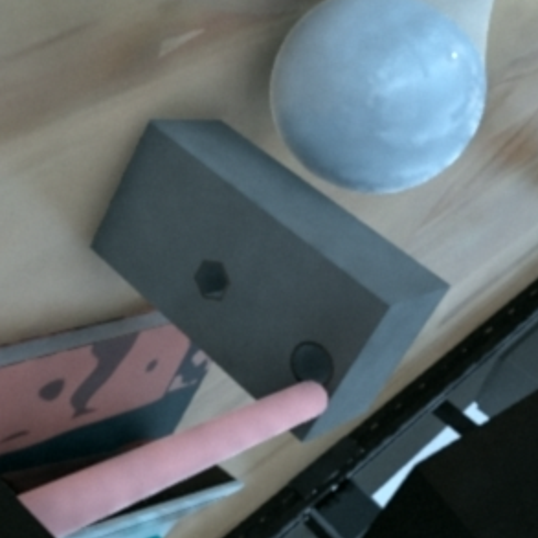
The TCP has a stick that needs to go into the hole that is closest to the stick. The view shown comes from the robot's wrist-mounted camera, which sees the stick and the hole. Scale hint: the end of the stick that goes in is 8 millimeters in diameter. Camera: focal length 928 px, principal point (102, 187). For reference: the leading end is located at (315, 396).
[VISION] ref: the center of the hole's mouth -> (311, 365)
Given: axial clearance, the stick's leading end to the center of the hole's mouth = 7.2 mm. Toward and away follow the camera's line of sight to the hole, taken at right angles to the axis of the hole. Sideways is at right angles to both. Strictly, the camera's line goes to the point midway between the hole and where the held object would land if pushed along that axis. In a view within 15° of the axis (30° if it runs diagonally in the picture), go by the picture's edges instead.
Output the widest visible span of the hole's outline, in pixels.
42 px

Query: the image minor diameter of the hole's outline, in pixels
34 px

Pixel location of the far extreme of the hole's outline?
(295, 371)

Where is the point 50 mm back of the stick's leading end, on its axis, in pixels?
(188, 451)

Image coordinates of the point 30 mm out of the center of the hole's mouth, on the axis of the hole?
(243, 391)

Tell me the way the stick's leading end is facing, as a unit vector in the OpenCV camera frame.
[0.66, -0.04, 0.75]

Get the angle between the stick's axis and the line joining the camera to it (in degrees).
32.0°

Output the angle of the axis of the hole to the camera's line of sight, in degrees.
31.6°

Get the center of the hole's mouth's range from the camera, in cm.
23.4 cm

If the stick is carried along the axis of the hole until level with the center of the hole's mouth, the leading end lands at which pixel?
(329, 390)

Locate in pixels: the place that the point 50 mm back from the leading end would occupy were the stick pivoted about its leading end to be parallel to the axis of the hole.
(187, 452)

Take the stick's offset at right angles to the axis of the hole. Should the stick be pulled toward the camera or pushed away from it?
pushed

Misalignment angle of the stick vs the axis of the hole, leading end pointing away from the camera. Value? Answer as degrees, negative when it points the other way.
0.2

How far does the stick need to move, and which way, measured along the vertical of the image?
6.9 mm toward the top

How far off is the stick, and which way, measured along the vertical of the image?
6.9 mm toward the bottom
